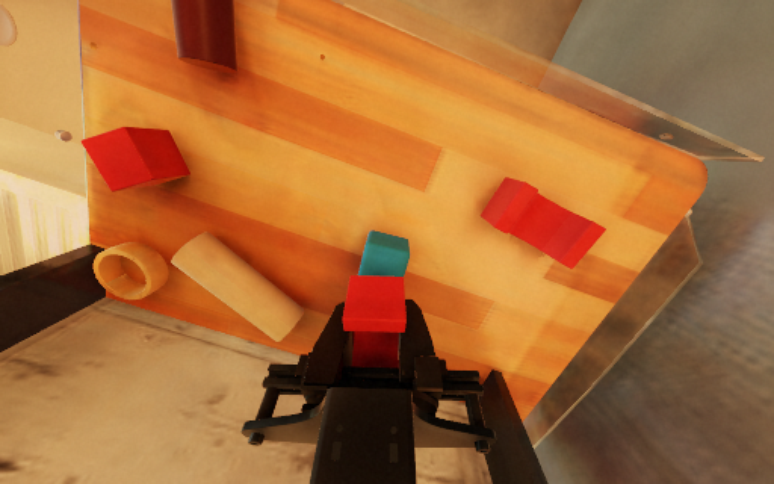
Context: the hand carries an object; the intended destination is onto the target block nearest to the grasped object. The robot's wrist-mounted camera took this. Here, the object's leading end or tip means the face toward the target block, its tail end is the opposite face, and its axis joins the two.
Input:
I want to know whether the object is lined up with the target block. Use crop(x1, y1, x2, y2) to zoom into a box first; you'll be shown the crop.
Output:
crop(260, 180, 480, 400)
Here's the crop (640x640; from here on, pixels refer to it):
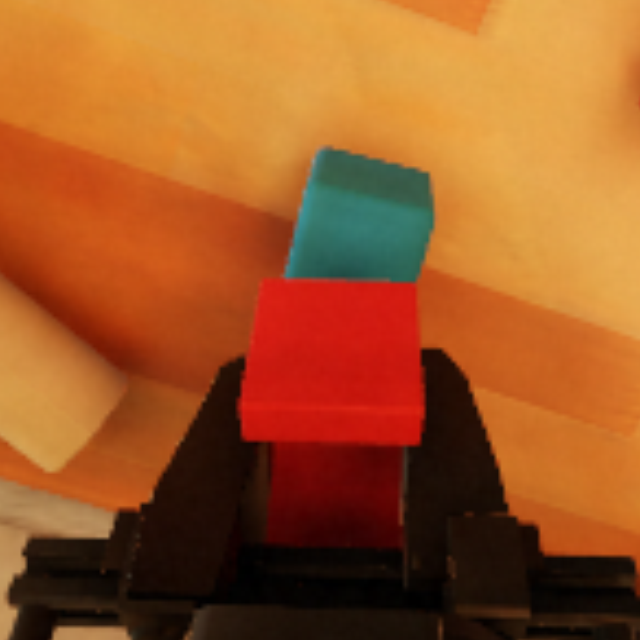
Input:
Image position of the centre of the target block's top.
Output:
[340, 321]
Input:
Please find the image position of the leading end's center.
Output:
[338, 381]
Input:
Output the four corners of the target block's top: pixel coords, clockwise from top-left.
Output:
[306, 186], [437, 219], [369, 439], [252, 413]
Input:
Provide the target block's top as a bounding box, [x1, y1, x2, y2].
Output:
[252, 186, 437, 439]
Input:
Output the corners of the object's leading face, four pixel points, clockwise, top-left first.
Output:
[261, 275], [417, 280], [400, 466], [275, 462]
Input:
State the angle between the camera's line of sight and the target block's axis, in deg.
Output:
30.8°
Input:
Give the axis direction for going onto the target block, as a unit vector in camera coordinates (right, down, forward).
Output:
[0.03, -0.34, 0.94]
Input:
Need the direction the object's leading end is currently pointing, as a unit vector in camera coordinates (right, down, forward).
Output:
[0.01, -0.60, 0.80]
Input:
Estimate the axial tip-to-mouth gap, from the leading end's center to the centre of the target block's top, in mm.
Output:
14.3 mm
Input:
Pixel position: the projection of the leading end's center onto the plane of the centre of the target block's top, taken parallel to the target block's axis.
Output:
[342, 344]
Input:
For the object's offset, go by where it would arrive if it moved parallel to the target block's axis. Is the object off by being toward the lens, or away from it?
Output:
Away from the lens, 5.9 mm.
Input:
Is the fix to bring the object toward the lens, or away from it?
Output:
Toward the lens, 5.9 mm.
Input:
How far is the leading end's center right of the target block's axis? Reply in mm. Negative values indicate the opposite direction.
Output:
1.2
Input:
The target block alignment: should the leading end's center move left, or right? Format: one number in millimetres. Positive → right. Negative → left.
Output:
-1.2
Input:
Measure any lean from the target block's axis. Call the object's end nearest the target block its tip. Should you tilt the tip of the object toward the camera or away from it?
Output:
away
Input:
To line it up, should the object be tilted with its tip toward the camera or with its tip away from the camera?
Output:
Tilt it 16.5° with its tip away from the camera.
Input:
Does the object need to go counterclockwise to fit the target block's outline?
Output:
No
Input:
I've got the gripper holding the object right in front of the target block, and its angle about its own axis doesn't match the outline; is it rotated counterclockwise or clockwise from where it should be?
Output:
It's rotated 12.4° counterclockwise from where it should be.
